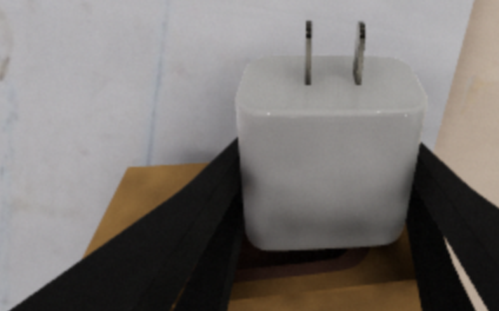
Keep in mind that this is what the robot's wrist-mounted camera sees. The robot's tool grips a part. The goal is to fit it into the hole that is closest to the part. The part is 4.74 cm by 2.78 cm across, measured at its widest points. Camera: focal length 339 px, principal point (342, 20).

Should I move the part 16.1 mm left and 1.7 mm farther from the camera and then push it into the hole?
No. Swing the part's rear end 5.8° closer to the camera, pivoting on its leading end. Turn it 2.5° counterclockwise, as seen from its rear end. Then make that move, and slide it straight in.
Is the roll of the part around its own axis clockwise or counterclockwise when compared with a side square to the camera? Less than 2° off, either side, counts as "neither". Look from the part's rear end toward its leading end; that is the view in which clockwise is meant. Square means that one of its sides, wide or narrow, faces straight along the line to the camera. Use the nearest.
counterclockwise
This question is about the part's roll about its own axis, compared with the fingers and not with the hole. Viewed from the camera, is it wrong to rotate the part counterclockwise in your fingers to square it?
Yes
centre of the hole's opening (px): (274, 214)
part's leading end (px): (325, 208)
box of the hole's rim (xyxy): [179, 169, 358, 275]
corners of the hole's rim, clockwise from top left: (204, 178), (344, 169), (358, 257), (179, 275)
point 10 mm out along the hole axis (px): (273, 195)
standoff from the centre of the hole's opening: 4.2 mm
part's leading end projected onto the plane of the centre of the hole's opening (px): (324, 216)
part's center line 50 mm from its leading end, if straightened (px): (333, 85)
